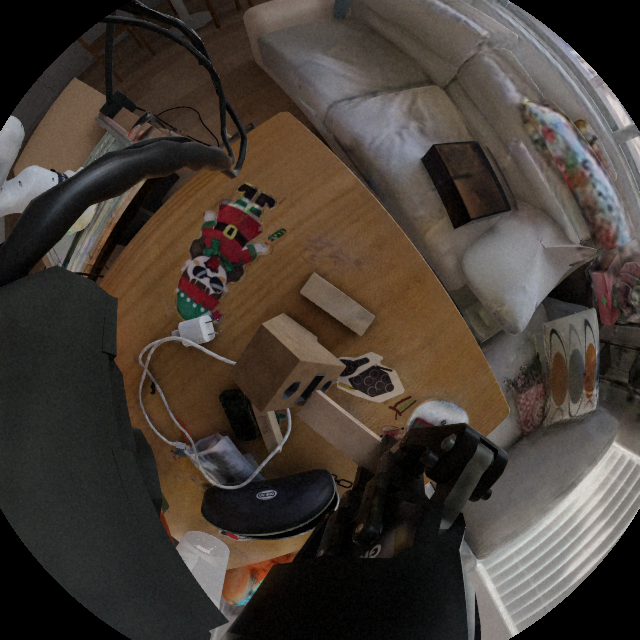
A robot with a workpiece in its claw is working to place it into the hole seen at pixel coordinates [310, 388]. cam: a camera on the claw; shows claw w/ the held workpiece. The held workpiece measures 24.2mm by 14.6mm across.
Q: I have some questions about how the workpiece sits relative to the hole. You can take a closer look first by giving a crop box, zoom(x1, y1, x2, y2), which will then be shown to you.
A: zoom(230, 320, 400, 490)
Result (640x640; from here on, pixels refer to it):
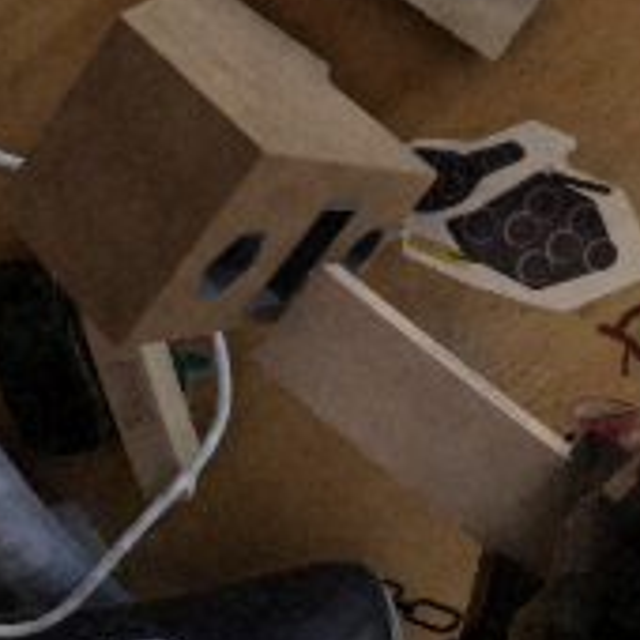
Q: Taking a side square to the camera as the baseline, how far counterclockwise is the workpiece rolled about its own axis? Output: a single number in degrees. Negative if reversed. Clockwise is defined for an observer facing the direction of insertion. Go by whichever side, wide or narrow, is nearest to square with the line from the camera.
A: +12
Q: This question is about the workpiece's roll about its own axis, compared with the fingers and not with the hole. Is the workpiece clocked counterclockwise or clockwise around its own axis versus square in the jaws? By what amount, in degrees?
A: clockwise, 11°
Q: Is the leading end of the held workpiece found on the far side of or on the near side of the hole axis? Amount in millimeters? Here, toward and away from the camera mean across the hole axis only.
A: Hard to tell from this view: somewhere between 2.0 mm to the far side and 13.0 mm to the far side. A closer look or another angle would help.
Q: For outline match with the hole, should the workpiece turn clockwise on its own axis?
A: no
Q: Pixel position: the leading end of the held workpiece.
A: (294,309)
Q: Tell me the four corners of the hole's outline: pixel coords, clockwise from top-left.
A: (323,210), (356,210), (284,303), (247,309)
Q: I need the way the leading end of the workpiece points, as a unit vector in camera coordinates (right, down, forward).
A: [-0.76, -0.56, 0.33]
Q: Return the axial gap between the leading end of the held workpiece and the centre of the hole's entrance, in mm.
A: 4.2 mm
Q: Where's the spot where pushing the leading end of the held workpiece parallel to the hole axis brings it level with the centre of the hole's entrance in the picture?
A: (280,295)
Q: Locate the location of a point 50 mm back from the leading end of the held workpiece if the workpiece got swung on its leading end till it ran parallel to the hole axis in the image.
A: (476,476)
